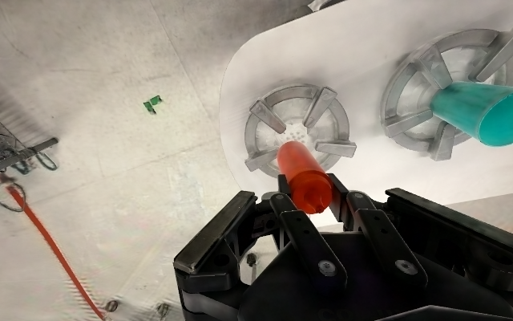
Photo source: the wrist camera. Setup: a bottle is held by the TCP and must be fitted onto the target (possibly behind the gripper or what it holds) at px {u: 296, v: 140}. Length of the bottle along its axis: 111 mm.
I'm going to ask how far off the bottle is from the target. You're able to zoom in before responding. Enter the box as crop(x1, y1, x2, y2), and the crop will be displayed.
crop(220, 100, 410, 290)
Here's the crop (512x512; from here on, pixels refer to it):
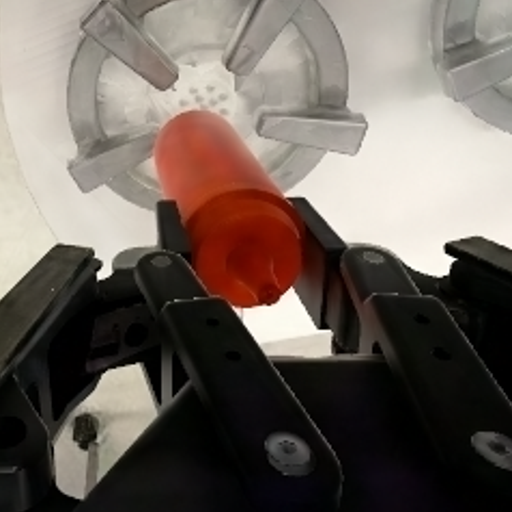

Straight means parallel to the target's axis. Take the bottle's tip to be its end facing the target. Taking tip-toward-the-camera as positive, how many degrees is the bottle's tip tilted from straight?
-12 degrees

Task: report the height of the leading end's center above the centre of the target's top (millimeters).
36.7

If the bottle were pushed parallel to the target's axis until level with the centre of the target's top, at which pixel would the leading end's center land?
[188, 113]

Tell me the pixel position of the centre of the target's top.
[205, 107]

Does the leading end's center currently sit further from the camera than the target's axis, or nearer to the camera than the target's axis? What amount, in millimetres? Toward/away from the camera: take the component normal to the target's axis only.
1.0 mm further

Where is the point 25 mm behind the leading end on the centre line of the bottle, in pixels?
[205, 170]

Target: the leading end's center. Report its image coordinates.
[196, 151]

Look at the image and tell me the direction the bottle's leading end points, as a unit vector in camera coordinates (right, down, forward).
[0.02, -0.30, 0.95]
